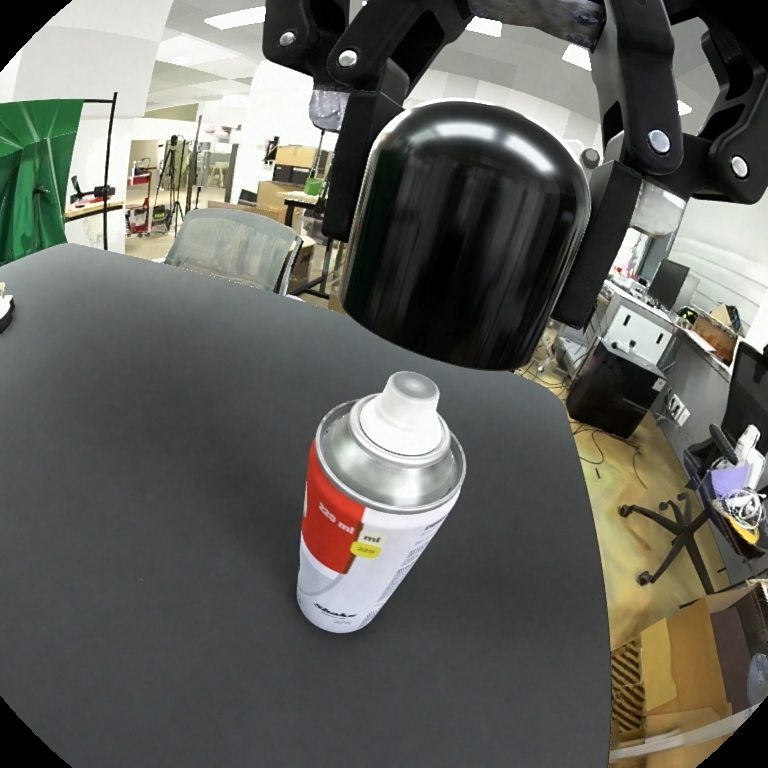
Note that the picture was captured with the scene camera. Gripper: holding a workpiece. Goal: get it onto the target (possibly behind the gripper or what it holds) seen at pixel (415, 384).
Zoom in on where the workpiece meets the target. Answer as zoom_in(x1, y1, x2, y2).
zoom_in(240, 110, 590, 460)
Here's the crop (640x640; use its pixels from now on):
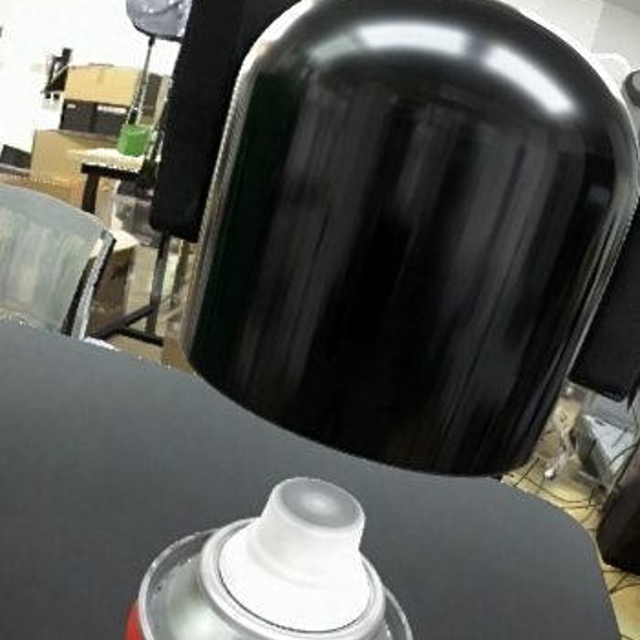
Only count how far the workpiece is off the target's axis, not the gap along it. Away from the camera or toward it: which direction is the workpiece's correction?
Toward the camera.
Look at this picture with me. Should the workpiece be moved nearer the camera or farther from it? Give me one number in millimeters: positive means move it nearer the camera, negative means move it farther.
+3 mm
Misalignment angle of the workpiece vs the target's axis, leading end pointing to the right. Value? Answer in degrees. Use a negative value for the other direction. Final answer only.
0
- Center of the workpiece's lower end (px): (363, 373)
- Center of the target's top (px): (320, 502)
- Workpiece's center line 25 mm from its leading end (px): (418, 205)
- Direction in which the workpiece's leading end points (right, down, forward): [-0.23, 0.81, 0.54]
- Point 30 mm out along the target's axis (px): (381, 319)
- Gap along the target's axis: 21 mm
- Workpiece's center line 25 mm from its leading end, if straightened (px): (416, 205)
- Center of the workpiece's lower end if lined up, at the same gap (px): (361, 380)
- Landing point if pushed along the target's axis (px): (323, 493)
